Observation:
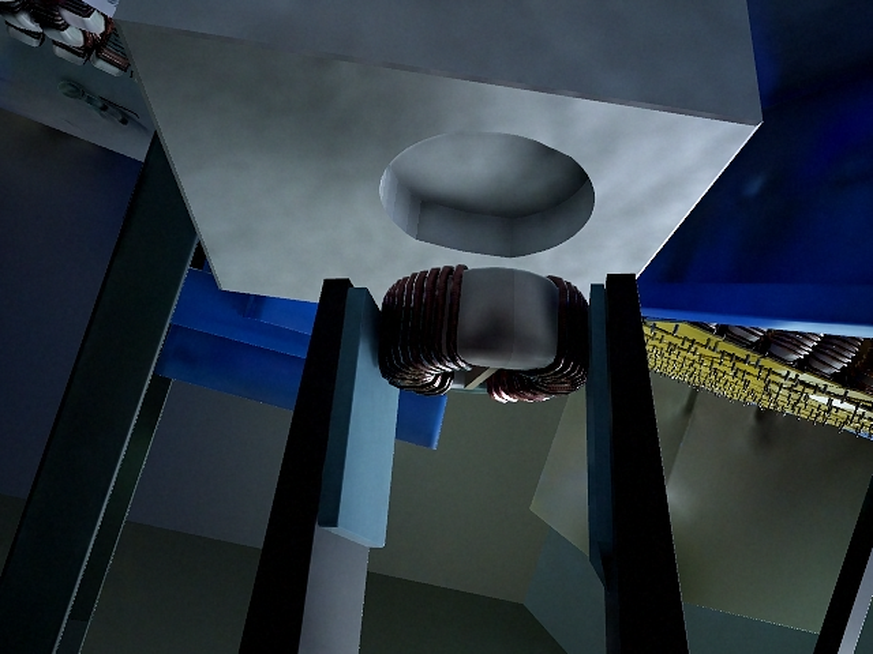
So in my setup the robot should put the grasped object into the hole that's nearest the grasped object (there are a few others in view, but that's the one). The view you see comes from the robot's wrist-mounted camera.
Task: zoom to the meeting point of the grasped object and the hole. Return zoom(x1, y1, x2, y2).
zoom(320, 20, 780, 480)
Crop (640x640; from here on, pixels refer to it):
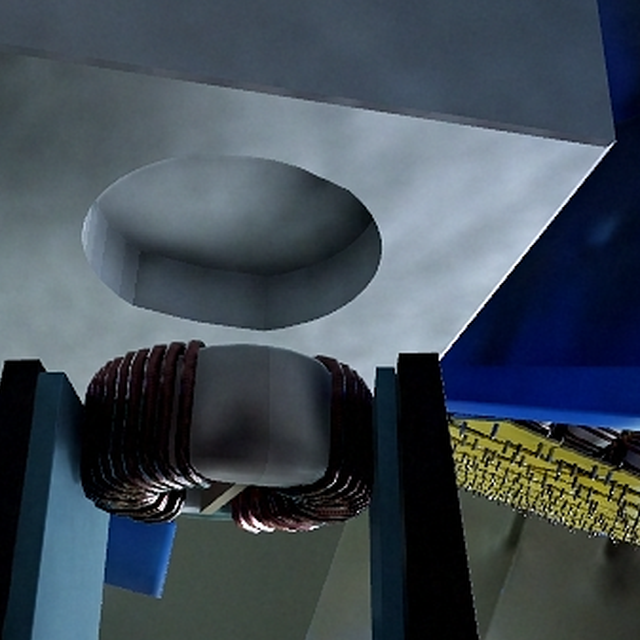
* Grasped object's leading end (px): x=229, y=382
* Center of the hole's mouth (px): x=229, y=255
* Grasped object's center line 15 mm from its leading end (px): x=225, y=494
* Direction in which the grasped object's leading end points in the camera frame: [0.05, -0.96, 0.29]
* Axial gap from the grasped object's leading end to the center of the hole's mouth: 20.2 mm
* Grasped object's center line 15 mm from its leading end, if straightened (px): x=221, y=489
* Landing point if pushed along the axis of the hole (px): x=238, y=253
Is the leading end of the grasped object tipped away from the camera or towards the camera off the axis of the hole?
Towards
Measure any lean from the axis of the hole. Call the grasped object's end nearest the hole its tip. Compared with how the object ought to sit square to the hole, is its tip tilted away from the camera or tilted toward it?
Toward it
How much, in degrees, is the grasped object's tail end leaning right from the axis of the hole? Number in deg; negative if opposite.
+2
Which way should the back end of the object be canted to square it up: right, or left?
It should be canted left.
